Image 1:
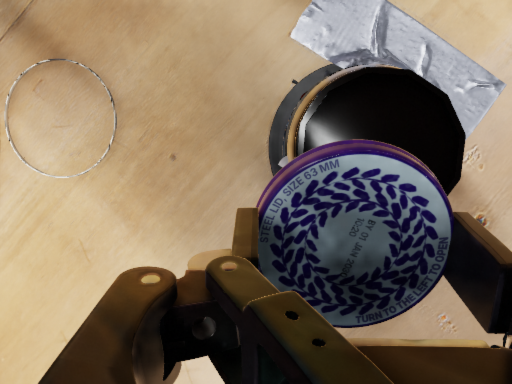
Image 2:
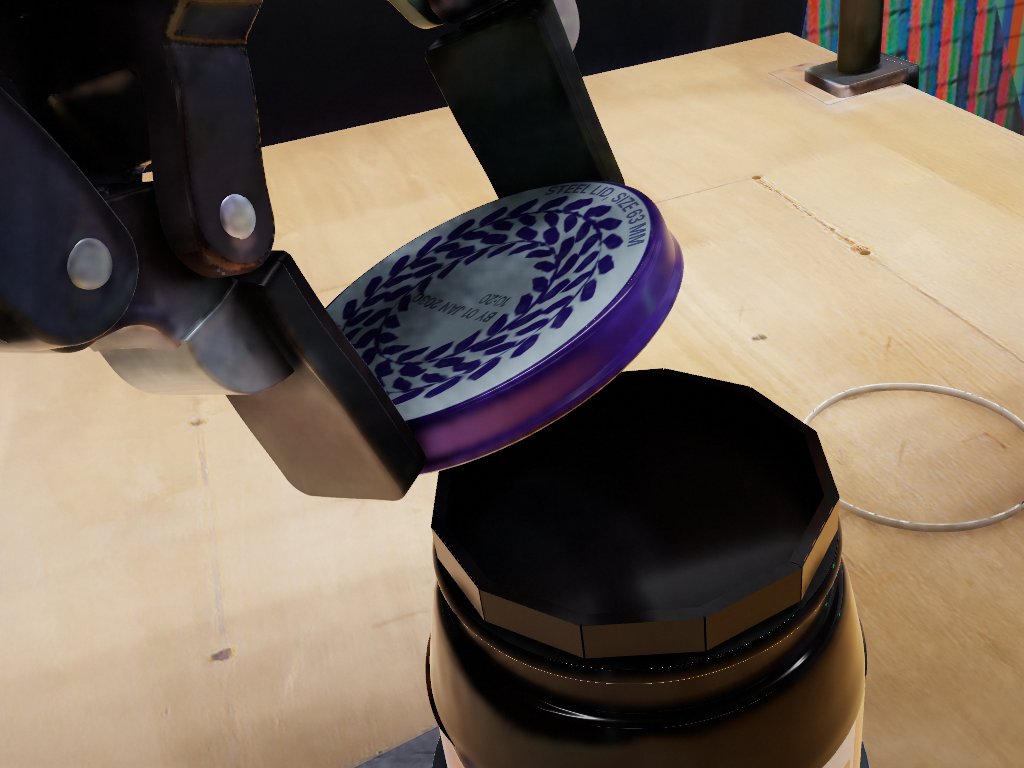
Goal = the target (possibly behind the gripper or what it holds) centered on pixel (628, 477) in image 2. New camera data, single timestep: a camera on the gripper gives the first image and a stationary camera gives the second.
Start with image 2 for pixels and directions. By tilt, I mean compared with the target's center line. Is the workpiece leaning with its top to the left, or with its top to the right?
Top to the left
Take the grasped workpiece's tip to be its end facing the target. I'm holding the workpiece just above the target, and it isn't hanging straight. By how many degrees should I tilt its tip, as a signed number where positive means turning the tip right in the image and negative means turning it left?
-18°
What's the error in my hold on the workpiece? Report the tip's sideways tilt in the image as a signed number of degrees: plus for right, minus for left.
18°
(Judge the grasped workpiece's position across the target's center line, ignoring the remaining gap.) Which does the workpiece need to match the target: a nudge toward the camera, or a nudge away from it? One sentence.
It needs a nudge toward the camera.
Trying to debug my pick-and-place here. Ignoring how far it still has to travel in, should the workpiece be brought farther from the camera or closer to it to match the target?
Closer
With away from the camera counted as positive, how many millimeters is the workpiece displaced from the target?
23.1 mm
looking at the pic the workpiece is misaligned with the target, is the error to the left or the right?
to the left
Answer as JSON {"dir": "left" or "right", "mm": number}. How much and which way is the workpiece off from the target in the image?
{"dir": "left", "mm": 19.3}
